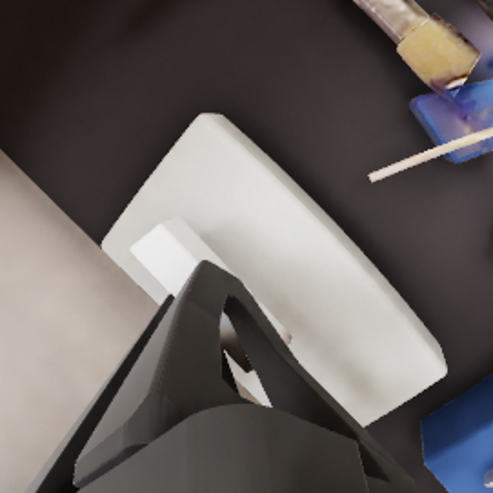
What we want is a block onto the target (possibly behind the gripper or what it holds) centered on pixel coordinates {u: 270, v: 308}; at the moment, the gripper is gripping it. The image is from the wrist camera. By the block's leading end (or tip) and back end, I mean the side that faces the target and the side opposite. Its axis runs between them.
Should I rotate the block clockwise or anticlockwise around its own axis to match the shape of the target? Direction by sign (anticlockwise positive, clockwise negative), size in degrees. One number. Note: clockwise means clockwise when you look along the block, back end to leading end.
0
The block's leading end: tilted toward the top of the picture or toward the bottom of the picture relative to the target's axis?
down
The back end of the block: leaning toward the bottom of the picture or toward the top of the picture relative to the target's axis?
up
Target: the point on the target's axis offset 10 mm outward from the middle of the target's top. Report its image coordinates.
(265, 320)
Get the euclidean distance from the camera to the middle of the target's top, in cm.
15.2 cm
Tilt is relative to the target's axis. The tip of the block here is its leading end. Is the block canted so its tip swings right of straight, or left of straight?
Right
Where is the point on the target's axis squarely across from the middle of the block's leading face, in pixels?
(259, 332)
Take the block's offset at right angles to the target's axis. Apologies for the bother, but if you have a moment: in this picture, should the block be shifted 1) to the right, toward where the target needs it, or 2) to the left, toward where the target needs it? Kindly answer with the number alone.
1
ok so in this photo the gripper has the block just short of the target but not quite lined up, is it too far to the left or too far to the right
too far to the left
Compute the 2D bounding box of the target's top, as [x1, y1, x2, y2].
[97, 111, 449, 456]
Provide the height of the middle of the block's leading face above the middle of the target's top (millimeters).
19.0 mm
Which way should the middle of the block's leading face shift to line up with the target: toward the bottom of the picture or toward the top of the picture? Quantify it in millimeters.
down, 13.8 mm
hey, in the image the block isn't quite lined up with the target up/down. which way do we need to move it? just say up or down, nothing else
down
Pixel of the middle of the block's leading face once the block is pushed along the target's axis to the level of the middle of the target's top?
(235, 267)
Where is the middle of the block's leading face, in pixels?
(220, 286)
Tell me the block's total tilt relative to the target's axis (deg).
5°
